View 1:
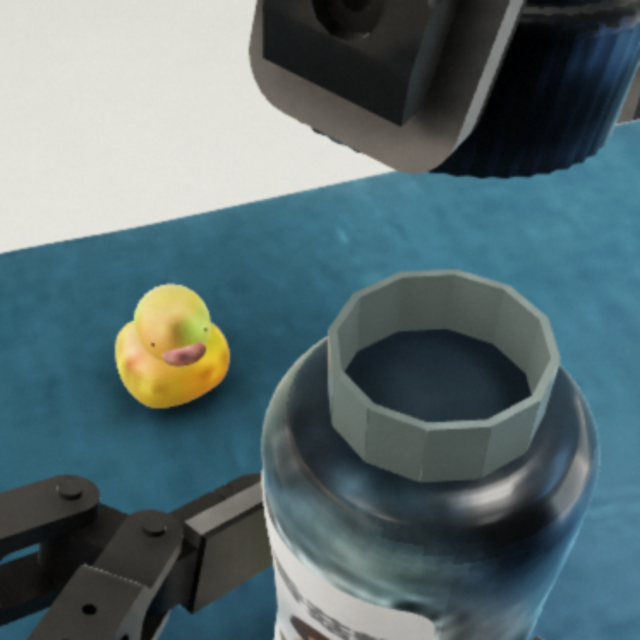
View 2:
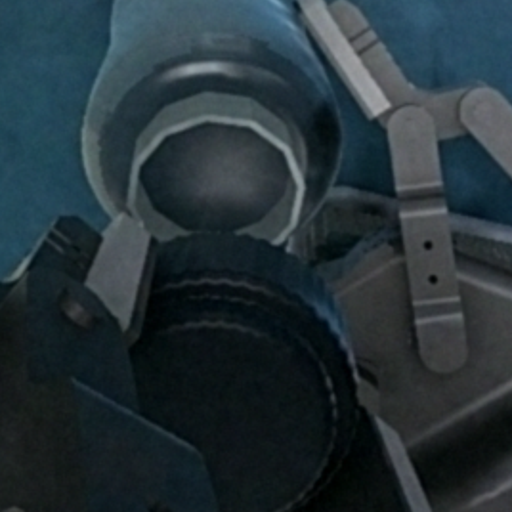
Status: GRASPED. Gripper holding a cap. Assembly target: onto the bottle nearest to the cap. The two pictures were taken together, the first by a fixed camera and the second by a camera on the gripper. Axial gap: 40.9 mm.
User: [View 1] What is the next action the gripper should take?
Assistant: Swing the cap's tail end 7 degrees left and 8 degrees toward the camera, pivoting on its leading end. Shift the cap 0.50 cm right and 0.19 cm away from the camera. Then slide it straight on.
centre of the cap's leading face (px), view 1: (436, 91)
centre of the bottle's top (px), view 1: (442, 343)
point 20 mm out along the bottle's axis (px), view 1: (458, 234)
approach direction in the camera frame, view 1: [0.03, 0.56, 0.83]
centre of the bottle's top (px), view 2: (215, 195)
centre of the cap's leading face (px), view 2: (218, 351)
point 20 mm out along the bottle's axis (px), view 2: (217, 250)
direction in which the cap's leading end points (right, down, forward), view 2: [0.03, -0.22, 0.98]
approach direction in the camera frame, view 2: [-0.06, -0.38, 0.92]
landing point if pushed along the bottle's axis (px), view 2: (215, 218)
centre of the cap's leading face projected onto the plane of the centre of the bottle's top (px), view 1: (409, 348)
